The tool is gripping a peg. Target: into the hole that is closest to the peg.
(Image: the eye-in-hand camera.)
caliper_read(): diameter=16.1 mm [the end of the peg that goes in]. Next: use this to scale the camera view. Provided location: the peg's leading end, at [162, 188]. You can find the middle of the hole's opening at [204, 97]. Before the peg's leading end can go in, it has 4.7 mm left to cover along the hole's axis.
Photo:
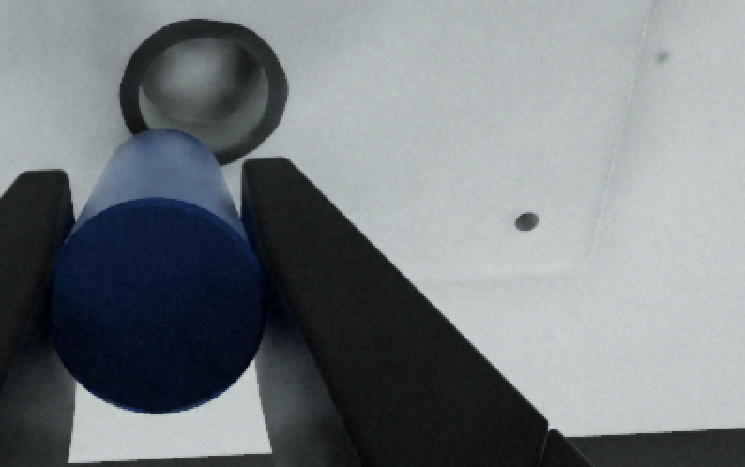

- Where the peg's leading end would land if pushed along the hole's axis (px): [161, 168]
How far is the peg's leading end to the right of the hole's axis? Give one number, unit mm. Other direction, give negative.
-6
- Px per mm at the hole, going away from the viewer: 6.7
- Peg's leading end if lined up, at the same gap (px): [206, 115]
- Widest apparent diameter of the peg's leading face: 122 px
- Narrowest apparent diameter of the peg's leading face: 120 px
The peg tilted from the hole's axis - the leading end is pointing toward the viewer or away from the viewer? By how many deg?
Away, 25 degrees
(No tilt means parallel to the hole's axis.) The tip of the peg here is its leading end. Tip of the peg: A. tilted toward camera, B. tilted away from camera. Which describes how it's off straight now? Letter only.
B
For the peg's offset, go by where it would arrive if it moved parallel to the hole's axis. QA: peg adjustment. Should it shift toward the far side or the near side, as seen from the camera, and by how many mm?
Near side, 11 mm
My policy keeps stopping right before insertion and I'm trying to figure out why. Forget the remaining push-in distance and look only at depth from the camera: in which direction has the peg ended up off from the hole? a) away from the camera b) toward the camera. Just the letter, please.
a
